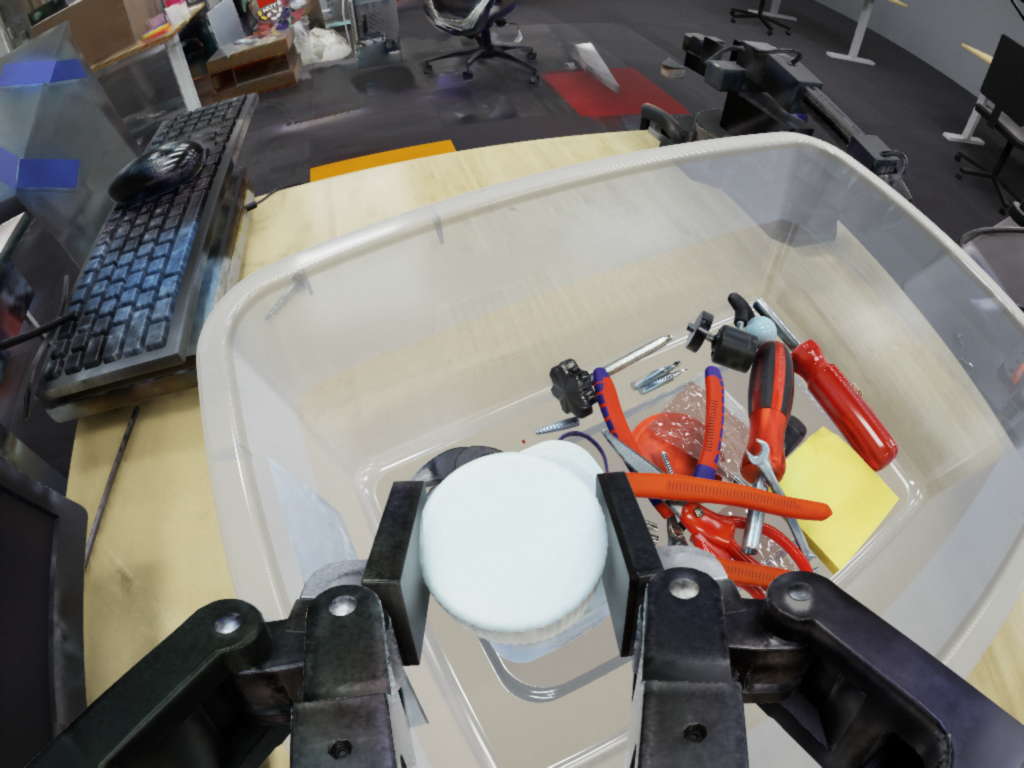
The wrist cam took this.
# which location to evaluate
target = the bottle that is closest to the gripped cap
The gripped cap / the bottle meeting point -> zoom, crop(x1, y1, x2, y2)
crop(350, 318, 800, 768)
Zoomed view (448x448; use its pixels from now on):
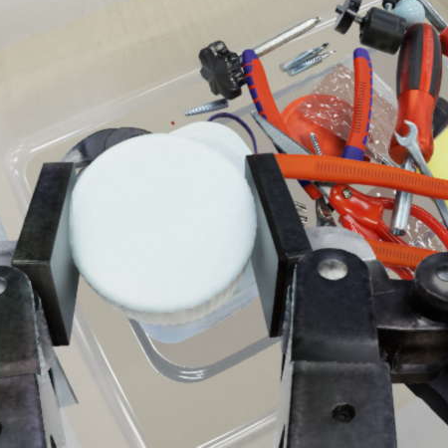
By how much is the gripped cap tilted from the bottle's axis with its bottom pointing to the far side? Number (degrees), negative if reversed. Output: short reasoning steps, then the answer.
Bottom at (165, 242)
20 mm back along its center line: (159, 217)
If it were straight, that would be at (166, 215)
The difference has a component of 2.2 px to the near side
At about 4.57 px/mm, that's 2.2 / 4.57 = 0.5 mm
Its top leans asin(0.5 / 20) = 1° that way, so its bottom points to the far side
Answer: +1
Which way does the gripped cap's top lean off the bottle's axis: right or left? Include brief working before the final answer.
Bottom at (165, 242)
20 mm back along its center line: (159, 217)
If it were straight, that would be at (166, 215)
The difference has a component of 6.3 px left
At about 4.89 px/mm, that's 6.3 / 4.89 = 1.3 mm
Its top leans asin(1.3 / 20) = 4° that way, so its bottom points right
Answer: left
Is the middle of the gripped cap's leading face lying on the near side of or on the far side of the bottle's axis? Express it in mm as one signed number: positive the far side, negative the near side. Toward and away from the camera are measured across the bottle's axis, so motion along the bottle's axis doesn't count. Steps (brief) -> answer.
Bottom at (165, 242), bottle at (197, 181)
Gap along the axis ≈ 8.4 mm
Pushed straight on, it lands at (165, 251)
Its miss has a component of 73.3 px to the near side
Scale that way ≈ 3.57 px/mm
Offset = 73.3 / 3.57 = 20.5 mm
Answer: -20.5
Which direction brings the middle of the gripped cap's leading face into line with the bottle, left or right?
right
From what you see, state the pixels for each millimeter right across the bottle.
3.7
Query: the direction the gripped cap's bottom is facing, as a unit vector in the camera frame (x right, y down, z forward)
[0.06, 0.57, 0.82]
